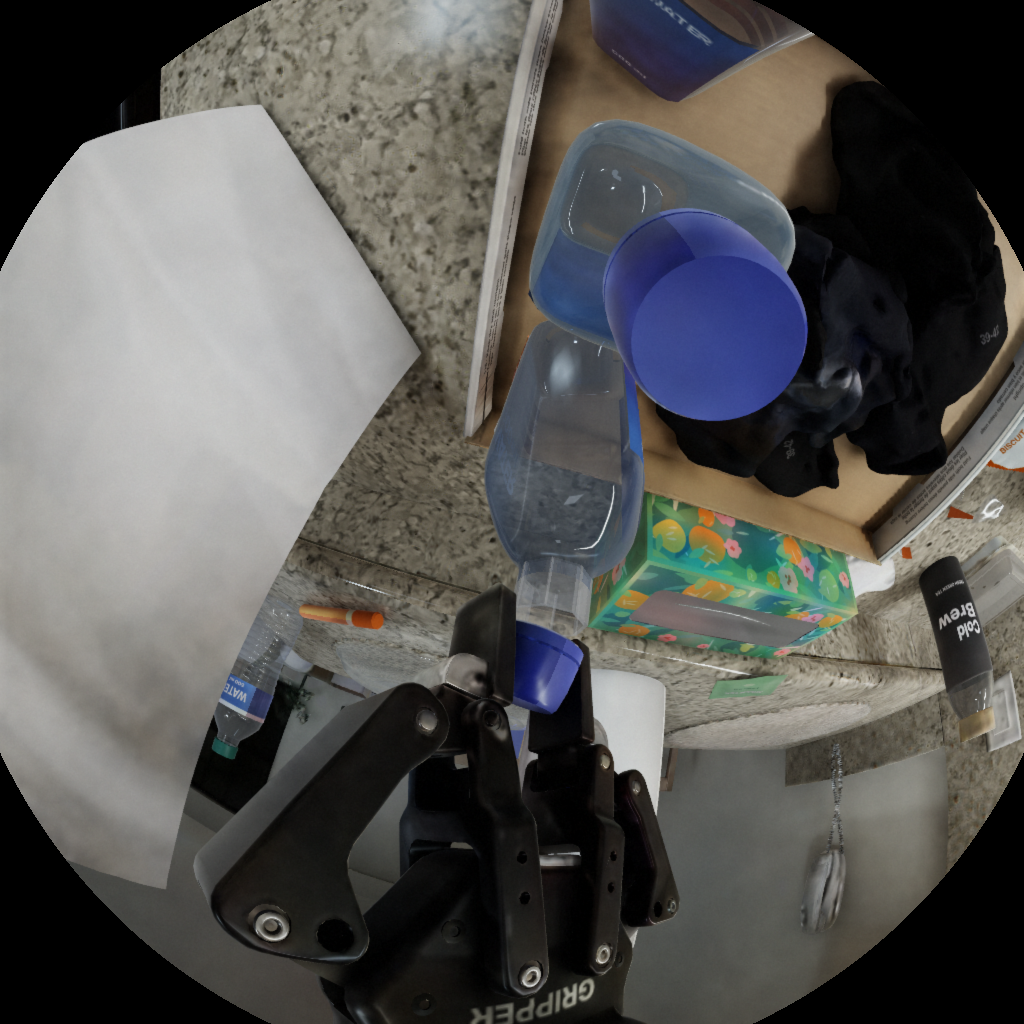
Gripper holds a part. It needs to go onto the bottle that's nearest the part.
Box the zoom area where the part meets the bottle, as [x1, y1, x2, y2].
[430, 570, 620, 760]
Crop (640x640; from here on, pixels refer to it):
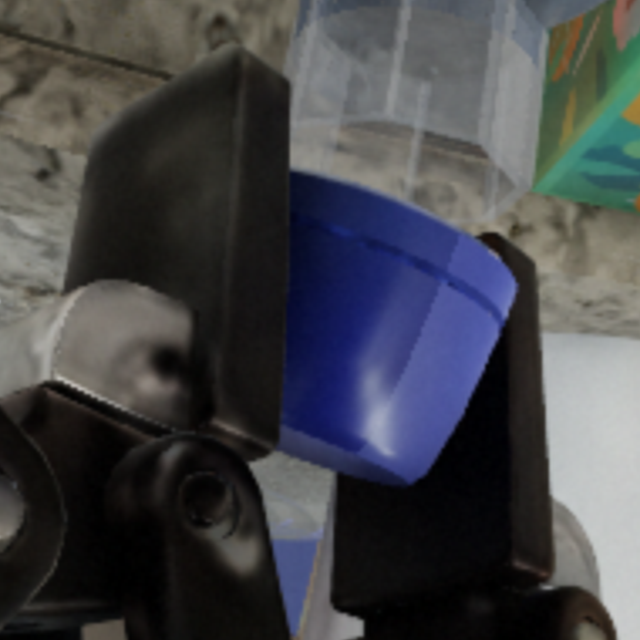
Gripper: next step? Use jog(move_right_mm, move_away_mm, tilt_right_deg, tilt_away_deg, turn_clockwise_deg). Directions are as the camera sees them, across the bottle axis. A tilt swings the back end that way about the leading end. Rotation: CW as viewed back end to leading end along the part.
jog(2.4, -1.4, 10, -6, 0)
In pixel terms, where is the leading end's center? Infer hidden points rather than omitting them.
[361, 230]
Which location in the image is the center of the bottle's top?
[396, 174]
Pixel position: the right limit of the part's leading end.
[518, 283]
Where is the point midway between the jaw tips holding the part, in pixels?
[320, 197]
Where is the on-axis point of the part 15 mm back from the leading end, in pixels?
[304, 374]
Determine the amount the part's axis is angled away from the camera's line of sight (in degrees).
75
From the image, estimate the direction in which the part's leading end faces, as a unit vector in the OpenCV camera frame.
[0.37, -0.78, 0.52]
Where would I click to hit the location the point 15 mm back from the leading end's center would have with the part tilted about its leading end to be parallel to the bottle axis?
[332, 378]
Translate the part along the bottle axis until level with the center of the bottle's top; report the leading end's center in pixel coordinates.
[371, 176]
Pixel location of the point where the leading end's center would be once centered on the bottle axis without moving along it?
[386, 229]
